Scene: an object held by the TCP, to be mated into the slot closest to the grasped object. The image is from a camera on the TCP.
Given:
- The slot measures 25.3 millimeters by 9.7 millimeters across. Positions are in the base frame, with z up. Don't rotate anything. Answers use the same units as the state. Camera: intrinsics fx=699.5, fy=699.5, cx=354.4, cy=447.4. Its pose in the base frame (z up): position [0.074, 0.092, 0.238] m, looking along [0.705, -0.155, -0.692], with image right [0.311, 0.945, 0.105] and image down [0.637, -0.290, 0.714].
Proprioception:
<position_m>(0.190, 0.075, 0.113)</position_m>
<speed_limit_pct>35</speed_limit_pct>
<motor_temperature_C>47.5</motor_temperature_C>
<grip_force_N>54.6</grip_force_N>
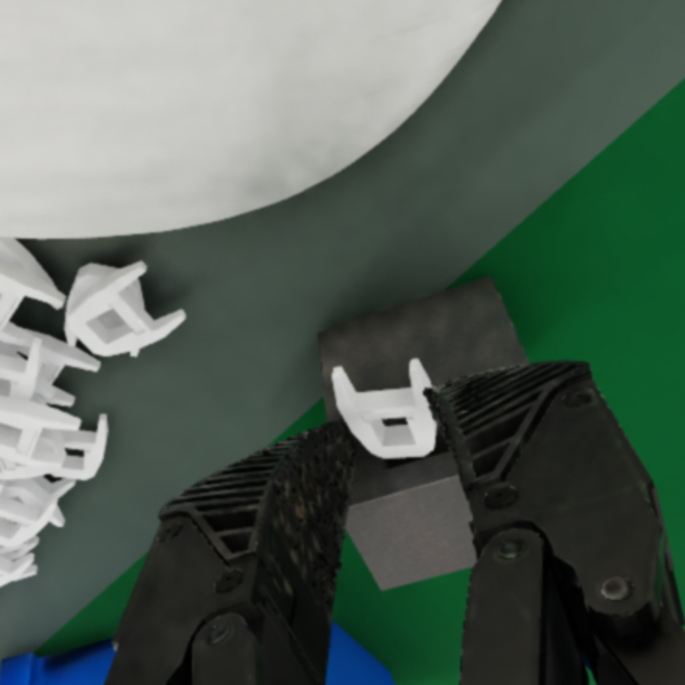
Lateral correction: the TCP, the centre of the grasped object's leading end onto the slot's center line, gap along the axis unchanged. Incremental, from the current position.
(0.000, 0.005, -0.001)
